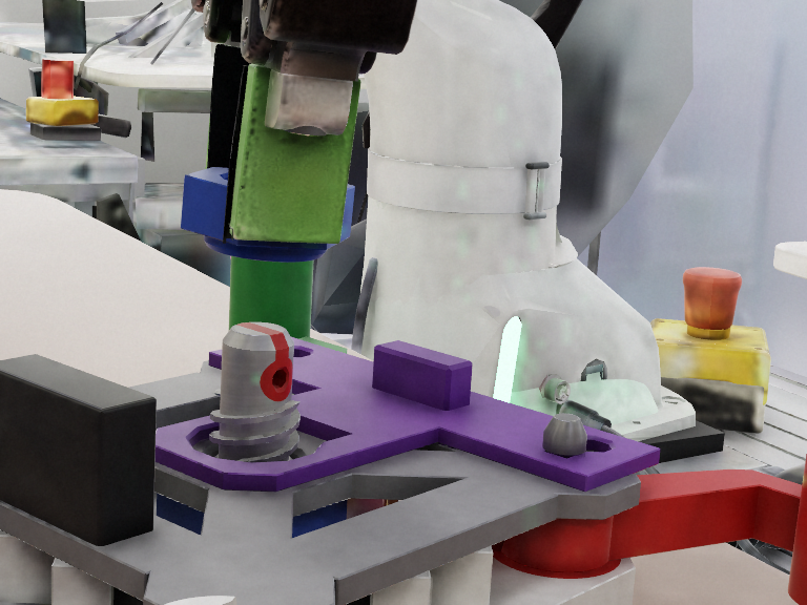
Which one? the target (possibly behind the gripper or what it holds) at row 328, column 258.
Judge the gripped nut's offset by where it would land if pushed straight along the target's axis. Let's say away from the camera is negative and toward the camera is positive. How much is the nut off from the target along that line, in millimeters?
-9.2 mm
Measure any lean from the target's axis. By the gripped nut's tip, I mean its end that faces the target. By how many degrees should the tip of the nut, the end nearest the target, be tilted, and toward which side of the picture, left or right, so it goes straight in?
2.7° to the right
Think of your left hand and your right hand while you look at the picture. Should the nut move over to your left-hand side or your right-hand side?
It should move over to the left-hand side.
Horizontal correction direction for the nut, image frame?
left
